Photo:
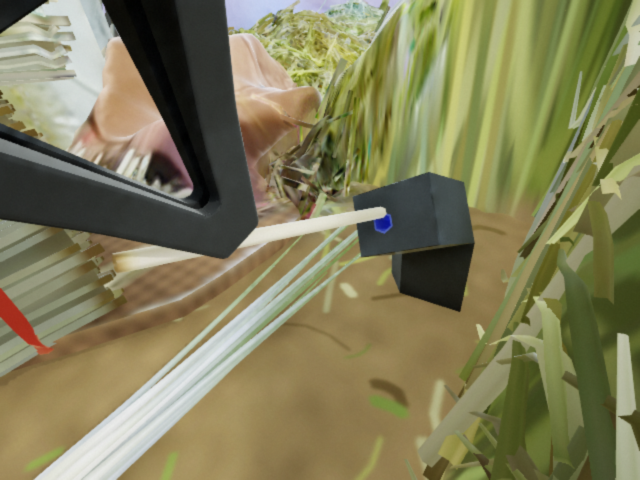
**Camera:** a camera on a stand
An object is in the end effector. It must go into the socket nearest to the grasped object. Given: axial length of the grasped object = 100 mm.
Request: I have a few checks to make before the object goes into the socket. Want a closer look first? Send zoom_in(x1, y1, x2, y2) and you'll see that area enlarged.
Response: zoom_in(310, 150, 410, 250)
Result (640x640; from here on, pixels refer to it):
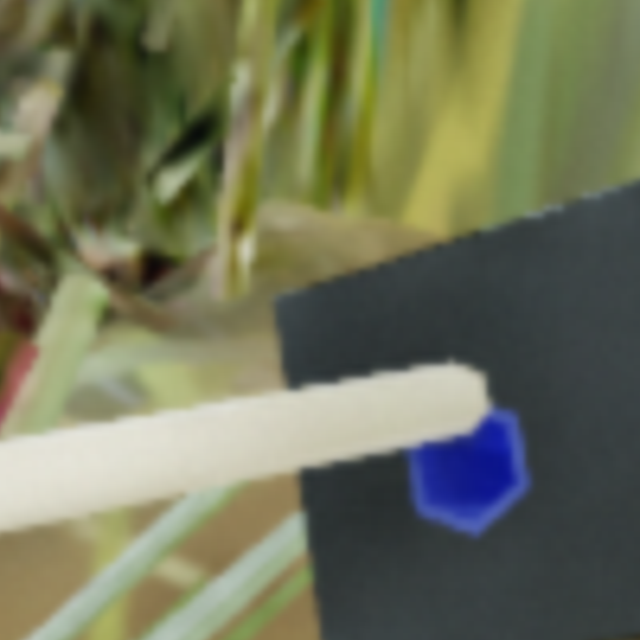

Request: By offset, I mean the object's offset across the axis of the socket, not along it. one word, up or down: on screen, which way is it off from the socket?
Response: up

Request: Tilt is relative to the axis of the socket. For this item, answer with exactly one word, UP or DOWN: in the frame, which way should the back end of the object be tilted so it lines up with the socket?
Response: UP

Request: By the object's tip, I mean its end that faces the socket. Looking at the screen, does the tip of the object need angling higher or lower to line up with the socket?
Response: Lower

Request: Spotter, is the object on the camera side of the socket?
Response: Yes

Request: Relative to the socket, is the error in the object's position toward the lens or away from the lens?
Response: Toward the lens

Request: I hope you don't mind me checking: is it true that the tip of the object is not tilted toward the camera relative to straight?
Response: No

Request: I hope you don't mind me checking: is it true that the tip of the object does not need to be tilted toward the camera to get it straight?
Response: Yes
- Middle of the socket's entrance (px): (466, 465)
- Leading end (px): (461, 397)
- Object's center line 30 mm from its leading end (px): (142, 459)
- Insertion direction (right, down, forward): [0.69, -0.02, 0.72]
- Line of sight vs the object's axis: 37°
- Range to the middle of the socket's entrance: 14.8 cm
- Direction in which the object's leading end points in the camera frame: [0.73, -0.17, 0.66]

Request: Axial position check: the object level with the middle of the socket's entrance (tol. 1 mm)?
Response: No
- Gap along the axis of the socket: 3.3 mm
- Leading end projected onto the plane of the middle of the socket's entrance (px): (488, 400)
